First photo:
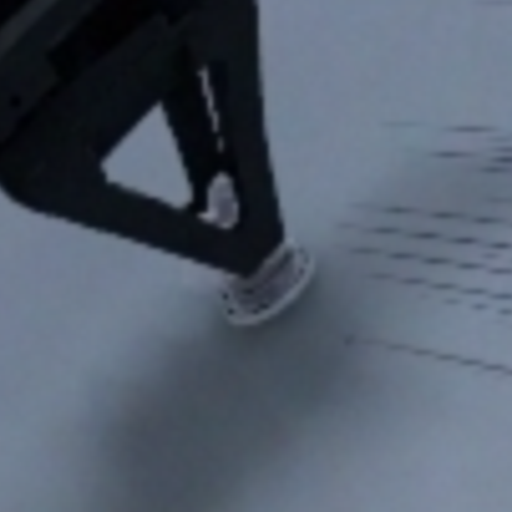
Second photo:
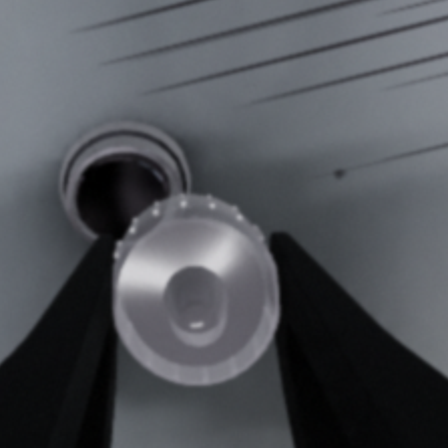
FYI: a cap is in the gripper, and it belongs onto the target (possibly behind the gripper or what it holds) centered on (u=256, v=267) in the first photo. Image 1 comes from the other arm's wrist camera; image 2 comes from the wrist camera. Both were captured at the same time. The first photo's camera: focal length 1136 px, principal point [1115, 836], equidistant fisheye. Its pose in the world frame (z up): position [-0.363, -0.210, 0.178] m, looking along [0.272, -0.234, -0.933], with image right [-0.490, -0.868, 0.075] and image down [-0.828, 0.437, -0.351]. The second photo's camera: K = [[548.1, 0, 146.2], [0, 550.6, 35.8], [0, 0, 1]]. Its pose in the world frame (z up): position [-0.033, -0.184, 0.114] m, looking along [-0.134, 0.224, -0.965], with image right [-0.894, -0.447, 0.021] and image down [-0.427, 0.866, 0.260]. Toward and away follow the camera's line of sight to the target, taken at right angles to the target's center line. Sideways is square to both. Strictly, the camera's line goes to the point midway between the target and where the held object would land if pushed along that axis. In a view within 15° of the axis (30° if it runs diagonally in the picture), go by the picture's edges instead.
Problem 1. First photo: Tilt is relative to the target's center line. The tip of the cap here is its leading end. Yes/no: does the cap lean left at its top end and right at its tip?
no
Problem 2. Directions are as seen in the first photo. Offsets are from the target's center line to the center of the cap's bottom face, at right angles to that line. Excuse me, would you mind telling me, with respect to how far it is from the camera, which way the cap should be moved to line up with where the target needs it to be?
Farther from the camera
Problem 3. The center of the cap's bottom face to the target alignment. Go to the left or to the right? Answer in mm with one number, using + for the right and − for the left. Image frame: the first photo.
4.4
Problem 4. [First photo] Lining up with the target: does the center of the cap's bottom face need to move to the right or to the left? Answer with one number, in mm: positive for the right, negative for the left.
4.4
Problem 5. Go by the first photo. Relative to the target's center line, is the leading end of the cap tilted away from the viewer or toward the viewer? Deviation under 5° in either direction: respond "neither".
toward
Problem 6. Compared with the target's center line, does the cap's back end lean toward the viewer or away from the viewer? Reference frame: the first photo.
away
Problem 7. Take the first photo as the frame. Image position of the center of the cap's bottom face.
[234, 261]
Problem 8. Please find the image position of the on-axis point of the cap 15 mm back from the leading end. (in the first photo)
[225, 210]
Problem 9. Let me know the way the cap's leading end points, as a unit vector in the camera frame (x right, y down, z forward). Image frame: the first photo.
[-0.22, 0.63, 0.74]
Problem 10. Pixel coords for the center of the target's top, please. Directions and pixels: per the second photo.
[121, 202]
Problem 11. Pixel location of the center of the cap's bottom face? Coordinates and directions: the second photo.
[192, 274]
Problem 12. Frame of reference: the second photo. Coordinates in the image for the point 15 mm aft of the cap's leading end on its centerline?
[196, 303]
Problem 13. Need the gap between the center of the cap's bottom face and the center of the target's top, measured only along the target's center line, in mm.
14.0
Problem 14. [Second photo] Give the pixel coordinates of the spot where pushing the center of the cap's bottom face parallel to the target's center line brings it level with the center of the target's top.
[185, 230]
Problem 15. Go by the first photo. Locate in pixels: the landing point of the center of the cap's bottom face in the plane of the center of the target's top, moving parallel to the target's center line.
[256, 297]
